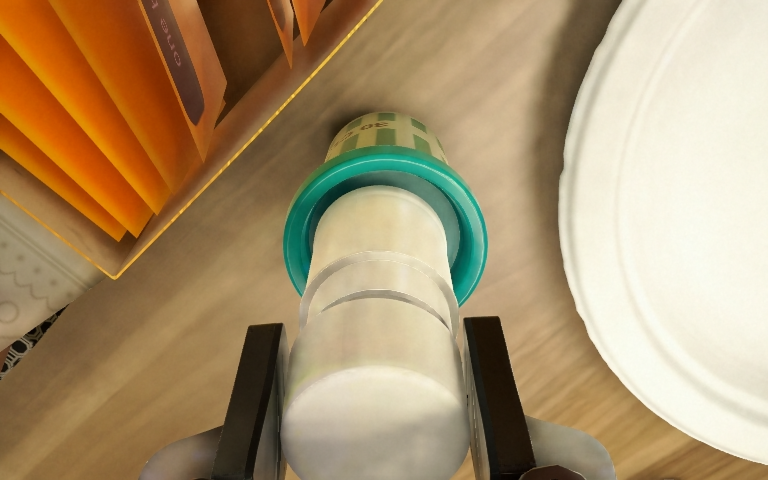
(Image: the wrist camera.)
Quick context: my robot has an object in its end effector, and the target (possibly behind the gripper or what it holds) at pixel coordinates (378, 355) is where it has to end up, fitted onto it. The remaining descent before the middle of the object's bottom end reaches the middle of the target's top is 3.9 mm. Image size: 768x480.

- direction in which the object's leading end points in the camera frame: [-0.01, -0.51, 0.86]
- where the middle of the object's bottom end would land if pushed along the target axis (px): (375, 356)
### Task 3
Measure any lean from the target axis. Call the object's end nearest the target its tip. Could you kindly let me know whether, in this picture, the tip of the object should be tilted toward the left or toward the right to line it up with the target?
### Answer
The tip should be tilted toward the right.
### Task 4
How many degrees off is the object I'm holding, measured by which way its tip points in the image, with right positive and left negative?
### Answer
-2°
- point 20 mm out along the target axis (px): (375, 423)
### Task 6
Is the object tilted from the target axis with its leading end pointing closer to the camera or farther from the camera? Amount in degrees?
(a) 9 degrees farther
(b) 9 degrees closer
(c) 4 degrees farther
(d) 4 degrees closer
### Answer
d
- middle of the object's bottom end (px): (375, 368)
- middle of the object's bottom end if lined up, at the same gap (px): (377, 367)
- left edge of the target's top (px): (300, 353)
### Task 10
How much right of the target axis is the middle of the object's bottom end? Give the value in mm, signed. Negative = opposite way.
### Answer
0
